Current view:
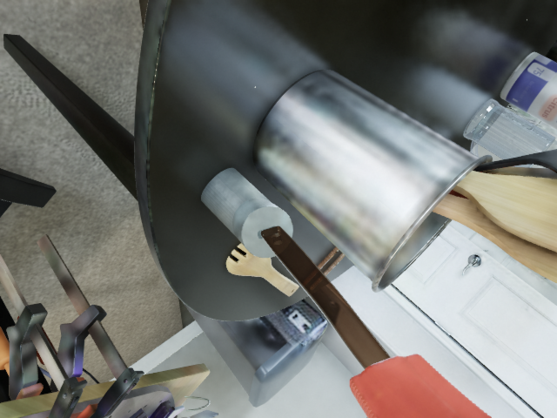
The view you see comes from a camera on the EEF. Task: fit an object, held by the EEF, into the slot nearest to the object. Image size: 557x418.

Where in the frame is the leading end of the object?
x=270, y=230
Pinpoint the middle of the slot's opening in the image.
x=267, y=232
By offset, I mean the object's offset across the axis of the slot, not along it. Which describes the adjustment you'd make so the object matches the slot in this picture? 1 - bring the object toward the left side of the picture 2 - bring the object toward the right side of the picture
2
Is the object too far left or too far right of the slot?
left
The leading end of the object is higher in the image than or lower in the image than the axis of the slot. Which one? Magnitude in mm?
4.5 mm higher
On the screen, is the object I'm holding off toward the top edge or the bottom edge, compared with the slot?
top
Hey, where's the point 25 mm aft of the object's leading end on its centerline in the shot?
x=279, y=241
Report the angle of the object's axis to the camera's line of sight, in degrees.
23
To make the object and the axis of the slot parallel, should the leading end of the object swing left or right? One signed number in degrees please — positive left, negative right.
2
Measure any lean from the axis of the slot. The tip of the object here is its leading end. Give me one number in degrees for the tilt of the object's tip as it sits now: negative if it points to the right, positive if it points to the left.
-2°
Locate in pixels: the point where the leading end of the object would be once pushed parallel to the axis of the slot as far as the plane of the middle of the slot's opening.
x=265, y=227
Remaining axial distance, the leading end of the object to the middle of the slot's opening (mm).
11.6 mm
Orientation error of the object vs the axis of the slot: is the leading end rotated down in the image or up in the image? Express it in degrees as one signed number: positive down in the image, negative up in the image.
-2
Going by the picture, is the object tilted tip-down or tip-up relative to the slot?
tip-up
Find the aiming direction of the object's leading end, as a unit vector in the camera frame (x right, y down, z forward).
[-0.27, -0.25, 0.93]
